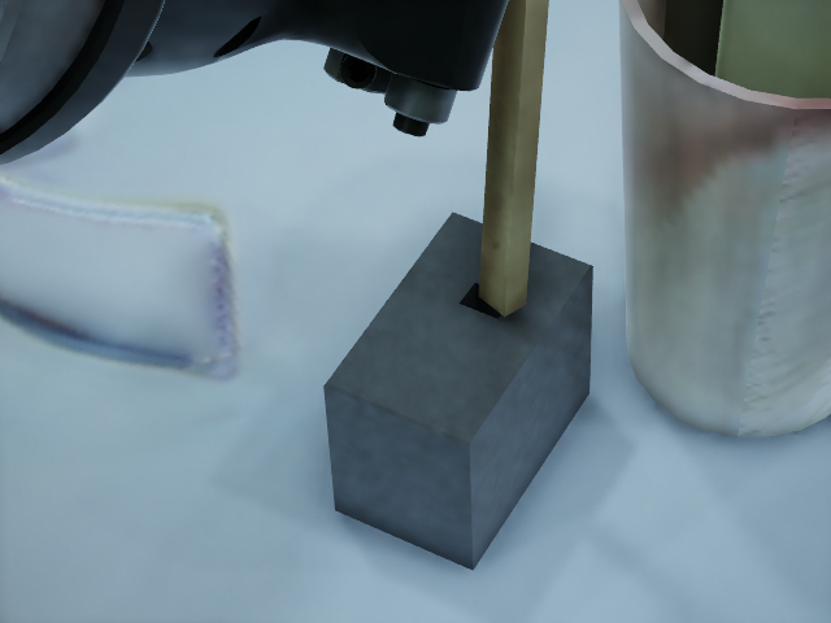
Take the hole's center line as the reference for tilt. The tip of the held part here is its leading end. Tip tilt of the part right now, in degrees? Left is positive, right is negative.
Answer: +3°
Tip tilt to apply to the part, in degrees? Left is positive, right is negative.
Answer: -3°
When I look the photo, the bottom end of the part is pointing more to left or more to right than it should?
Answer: left
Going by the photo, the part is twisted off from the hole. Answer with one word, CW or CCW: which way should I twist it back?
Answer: CCW
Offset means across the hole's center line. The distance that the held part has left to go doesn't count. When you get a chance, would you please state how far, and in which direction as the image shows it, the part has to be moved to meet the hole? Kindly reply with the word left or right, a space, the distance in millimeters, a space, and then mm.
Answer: left 3 mm
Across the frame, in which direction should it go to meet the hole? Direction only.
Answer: left
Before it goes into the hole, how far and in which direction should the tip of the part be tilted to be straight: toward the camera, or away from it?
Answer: 4° away from the camera
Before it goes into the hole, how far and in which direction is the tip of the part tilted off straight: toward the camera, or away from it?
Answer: 4° toward the camera
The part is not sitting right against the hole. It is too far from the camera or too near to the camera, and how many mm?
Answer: Too near to the camera, by 2 mm.
